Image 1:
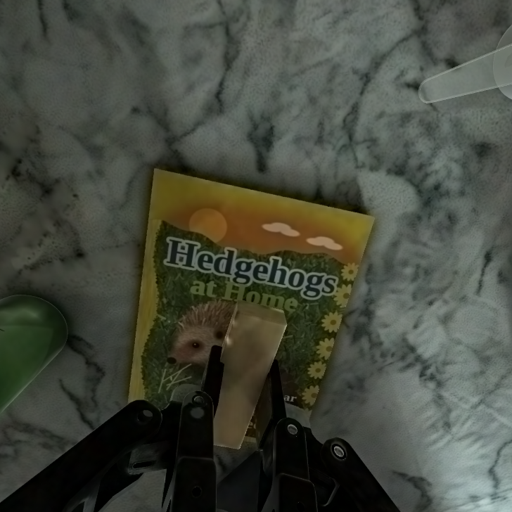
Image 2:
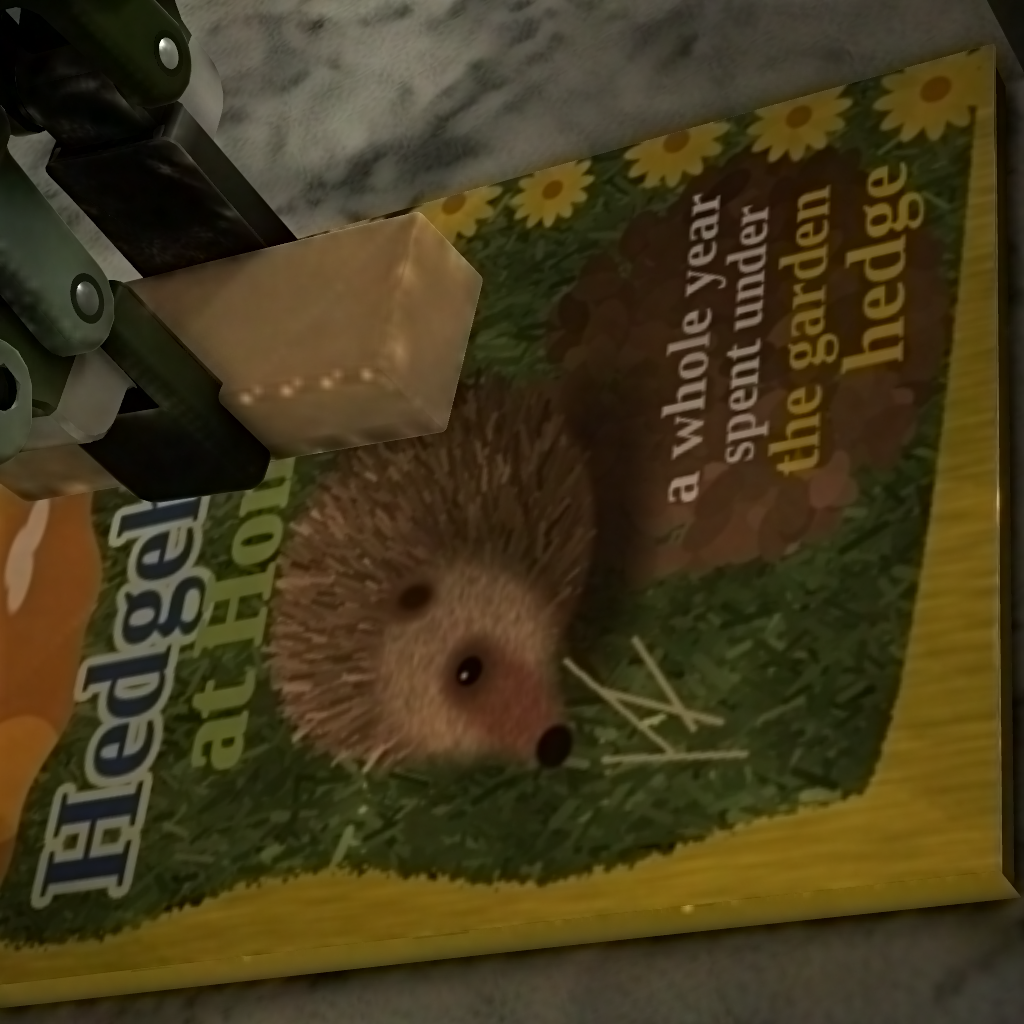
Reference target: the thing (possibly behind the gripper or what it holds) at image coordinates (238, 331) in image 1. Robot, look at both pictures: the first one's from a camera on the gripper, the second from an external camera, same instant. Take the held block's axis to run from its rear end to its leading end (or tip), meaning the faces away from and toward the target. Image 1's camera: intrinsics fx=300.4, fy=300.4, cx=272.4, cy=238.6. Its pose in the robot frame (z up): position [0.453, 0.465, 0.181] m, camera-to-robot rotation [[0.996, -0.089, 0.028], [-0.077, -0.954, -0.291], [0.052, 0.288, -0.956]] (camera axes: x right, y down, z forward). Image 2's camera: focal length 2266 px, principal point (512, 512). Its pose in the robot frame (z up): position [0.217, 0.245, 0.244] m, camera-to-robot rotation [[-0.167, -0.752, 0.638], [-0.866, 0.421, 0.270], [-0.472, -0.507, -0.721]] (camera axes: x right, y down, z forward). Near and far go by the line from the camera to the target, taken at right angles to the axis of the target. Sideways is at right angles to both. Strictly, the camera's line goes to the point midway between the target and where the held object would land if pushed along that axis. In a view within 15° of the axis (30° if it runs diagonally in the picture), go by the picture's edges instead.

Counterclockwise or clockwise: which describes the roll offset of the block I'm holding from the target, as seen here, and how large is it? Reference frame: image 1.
Clockwise, 7°.
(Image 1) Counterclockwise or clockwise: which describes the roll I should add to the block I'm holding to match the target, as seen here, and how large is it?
Counterclockwise, 7°.
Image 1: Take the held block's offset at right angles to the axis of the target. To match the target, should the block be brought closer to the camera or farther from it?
Farther
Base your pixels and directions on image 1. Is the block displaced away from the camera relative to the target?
No
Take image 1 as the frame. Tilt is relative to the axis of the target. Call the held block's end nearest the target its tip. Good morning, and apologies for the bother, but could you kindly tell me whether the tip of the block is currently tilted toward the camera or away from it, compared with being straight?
Away
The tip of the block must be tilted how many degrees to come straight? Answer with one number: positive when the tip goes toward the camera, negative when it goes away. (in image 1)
+4°
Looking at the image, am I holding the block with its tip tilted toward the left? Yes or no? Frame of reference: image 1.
Yes
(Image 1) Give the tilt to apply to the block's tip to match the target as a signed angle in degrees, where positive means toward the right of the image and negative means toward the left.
+2°
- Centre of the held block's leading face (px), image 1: (239, 365)
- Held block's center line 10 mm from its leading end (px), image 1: (238, 378)
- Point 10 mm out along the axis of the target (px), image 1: (237, 340)
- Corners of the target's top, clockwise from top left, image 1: (153, 167), (376, 216), (300, 448), (124, 427)
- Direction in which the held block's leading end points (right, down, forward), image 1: [-0.09, -0.23, 0.97]
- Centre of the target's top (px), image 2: (394, 533)
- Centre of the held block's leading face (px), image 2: (246, 397)
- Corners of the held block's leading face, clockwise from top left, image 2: (76, 366), (489, 277), (447, 435), (25, 507)
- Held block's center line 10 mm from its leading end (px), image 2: (201, 356)
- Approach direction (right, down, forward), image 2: [0.47, 0.51, 0.72]
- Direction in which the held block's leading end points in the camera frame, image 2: [0.53, 0.51, 0.68]
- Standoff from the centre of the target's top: 0.036 m
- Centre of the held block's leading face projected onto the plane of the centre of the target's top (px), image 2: (379, 527)
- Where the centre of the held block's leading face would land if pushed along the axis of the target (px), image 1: (242, 327)
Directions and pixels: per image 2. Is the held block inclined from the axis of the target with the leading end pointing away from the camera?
No
